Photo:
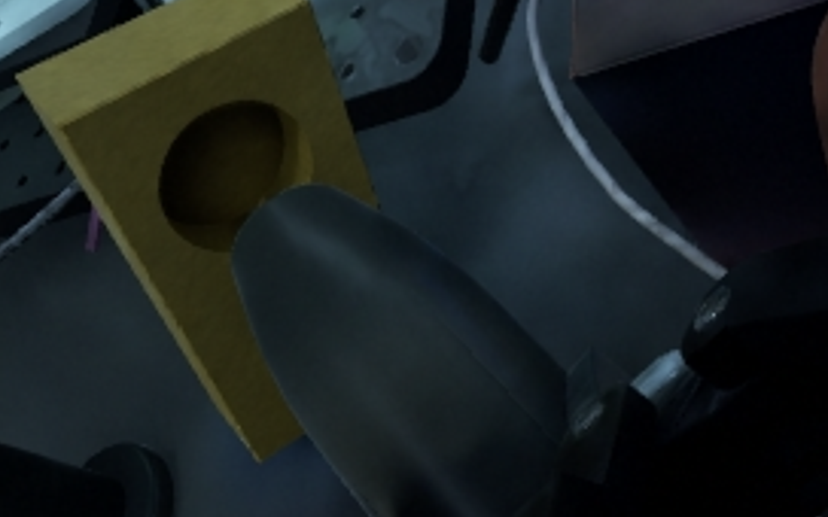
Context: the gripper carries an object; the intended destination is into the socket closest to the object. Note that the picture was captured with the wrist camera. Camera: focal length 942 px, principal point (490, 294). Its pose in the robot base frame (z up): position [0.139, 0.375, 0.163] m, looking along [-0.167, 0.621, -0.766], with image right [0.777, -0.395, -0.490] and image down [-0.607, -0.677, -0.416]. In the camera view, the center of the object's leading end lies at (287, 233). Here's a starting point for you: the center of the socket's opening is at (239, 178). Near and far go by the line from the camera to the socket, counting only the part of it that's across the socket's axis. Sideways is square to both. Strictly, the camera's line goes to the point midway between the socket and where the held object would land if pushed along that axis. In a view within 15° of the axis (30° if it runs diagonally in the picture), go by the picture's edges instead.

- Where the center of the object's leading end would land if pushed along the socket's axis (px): (211, 161)

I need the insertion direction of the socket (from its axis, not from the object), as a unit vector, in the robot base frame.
[-0.29, 0.96, 0.00]

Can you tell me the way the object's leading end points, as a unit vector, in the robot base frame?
[-0.17, 0.96, 0.24]

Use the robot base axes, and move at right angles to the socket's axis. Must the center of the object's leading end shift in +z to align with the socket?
No

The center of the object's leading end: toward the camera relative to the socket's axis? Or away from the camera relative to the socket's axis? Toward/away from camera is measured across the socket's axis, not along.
Toward

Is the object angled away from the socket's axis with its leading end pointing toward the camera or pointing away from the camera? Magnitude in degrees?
Toward, 15°

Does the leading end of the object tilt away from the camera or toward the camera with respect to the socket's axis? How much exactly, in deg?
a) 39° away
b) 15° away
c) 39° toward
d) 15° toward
d

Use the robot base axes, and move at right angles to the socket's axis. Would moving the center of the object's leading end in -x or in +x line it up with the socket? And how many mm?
+x, 1 mm
